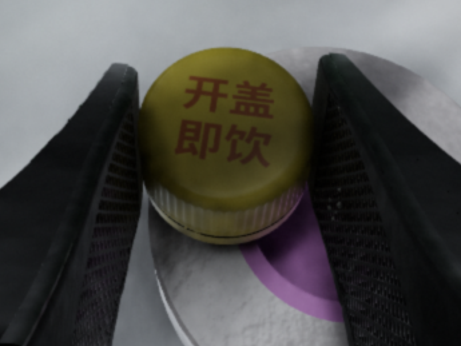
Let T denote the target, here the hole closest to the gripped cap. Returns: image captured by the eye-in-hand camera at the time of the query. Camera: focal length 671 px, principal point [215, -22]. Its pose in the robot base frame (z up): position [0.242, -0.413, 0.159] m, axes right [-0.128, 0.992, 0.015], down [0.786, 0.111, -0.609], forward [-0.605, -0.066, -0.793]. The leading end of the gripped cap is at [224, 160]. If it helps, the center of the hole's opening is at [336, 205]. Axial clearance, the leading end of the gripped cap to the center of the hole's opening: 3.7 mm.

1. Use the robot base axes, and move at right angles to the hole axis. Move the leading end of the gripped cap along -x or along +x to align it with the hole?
+x

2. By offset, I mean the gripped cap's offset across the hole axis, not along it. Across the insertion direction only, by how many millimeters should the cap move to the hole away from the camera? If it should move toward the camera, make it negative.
-0.7 mm

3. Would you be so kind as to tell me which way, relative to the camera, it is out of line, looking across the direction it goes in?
Away from the camera

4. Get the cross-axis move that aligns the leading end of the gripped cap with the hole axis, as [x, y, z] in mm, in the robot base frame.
[4.3, 21.2, 0.0]

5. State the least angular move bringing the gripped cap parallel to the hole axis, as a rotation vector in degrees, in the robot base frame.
[-1, 1, 0]

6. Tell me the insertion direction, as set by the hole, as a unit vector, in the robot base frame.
[0.00, 0.00, -1.00]

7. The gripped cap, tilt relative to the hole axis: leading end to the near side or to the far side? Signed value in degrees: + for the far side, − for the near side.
-1

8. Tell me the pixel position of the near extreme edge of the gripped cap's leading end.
[199, 241]

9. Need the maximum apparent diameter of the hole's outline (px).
189

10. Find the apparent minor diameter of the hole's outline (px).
168

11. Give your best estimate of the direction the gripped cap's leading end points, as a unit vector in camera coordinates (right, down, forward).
[-0.01, 0.62, 0.78]

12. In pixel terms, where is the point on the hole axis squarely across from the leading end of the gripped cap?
[339, 198]

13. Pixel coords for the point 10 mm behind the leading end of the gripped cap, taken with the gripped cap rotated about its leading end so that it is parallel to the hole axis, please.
[226, 137]

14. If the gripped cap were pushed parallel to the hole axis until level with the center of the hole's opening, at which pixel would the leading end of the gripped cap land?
[224, 167]
